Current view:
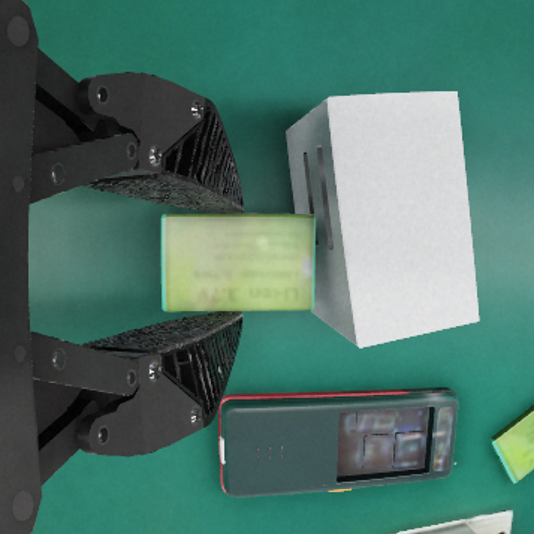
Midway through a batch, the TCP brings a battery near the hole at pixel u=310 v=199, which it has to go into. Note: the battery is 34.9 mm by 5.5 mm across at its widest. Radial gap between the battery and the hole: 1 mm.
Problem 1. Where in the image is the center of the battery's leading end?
(314, 262)

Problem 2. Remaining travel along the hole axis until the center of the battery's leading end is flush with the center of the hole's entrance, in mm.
4.6 mm

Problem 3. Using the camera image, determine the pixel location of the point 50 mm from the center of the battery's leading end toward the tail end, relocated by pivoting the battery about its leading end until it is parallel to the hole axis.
(178, 287)

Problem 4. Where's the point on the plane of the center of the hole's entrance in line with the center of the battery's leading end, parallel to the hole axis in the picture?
(326, 260)

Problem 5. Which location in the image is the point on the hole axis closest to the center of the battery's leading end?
(298, 201)

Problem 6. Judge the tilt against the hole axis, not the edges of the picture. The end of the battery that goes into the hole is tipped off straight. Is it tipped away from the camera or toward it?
toward

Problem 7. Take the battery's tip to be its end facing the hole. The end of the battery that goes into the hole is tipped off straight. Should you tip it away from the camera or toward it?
away

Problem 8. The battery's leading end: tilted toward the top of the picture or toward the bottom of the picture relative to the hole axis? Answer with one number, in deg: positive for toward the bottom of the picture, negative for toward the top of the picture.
10

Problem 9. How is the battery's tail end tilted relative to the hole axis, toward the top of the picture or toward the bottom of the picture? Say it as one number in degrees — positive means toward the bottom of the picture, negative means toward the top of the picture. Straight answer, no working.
-10

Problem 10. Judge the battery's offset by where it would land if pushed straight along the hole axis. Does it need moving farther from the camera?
Yes.

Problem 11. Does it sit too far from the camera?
No.
